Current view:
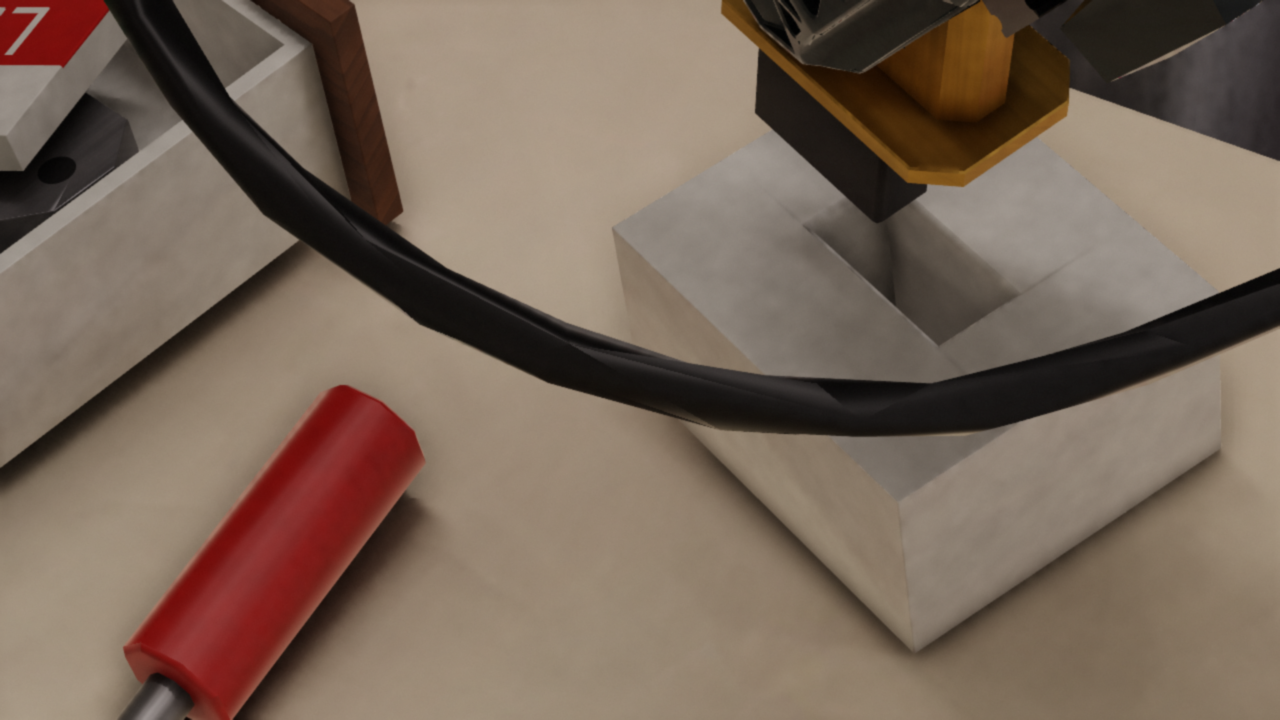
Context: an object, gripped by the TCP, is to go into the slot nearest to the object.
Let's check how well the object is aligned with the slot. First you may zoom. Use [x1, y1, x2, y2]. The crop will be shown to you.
[600, 0, 1190, 590]
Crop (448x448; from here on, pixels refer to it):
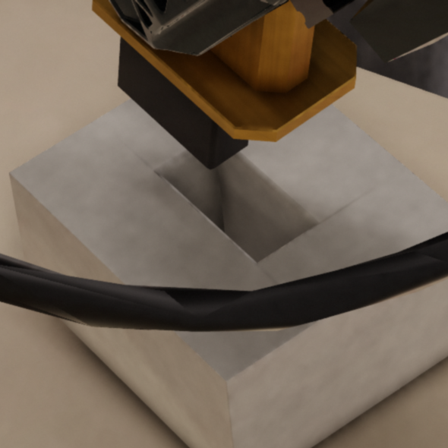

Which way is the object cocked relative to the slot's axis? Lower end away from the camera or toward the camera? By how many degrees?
5.8° away

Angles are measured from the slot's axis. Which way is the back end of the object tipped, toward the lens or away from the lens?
Toward the lens

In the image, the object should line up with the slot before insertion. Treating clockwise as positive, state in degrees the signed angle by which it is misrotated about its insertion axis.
-3.9°

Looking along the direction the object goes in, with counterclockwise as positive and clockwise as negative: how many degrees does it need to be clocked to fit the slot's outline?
-3.9°

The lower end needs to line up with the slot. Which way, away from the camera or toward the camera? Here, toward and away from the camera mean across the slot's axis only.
toward

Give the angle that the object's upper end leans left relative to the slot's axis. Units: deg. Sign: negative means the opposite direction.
-7.2

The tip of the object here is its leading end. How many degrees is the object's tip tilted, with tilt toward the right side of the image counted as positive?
-7.2°

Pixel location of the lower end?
[182, 115]

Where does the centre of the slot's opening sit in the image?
[235, 196]

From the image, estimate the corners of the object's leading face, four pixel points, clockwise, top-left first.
[113, 85], [155, 58], [251, 146], [209, 174]

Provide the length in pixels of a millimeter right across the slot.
5.5

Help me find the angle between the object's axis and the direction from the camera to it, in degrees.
38.2

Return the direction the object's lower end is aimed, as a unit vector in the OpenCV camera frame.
[-0.01, 0.58, 0.82]

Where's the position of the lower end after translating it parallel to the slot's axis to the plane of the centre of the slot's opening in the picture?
[190, 185]
